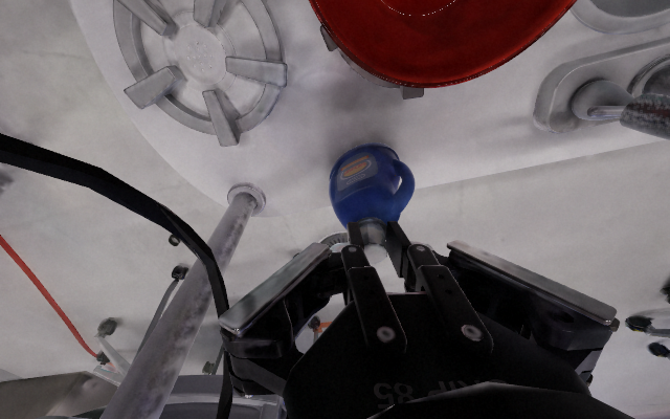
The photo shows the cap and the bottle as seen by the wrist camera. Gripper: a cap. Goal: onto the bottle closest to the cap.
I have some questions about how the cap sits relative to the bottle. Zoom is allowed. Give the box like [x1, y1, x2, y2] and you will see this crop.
[330, 170, 440, 280]
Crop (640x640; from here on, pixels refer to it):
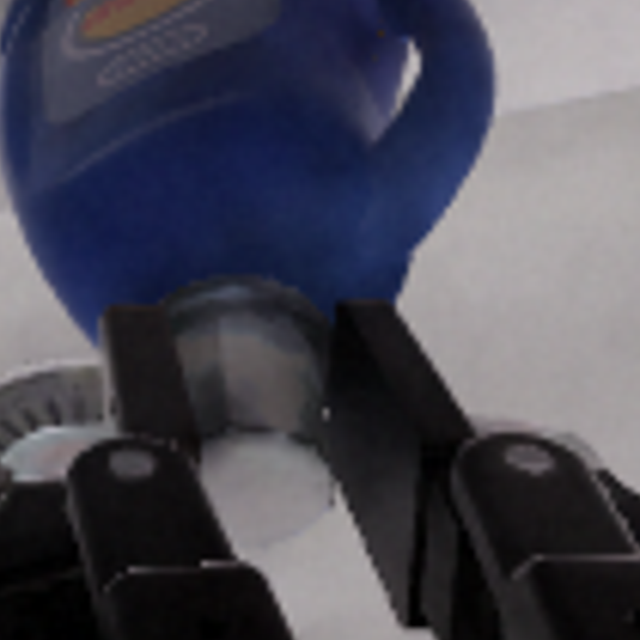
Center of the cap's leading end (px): [231, 355]
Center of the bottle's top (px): [240, 320]
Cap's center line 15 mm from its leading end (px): [241, 438]
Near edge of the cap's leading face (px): [217, 273]
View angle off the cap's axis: 41°
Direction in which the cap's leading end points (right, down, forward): [0.04, -0.58, 0.82]
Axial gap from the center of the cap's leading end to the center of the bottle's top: 4.4 mm
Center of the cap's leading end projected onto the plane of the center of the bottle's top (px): [228, 333]
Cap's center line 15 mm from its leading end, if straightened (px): [245, 438]
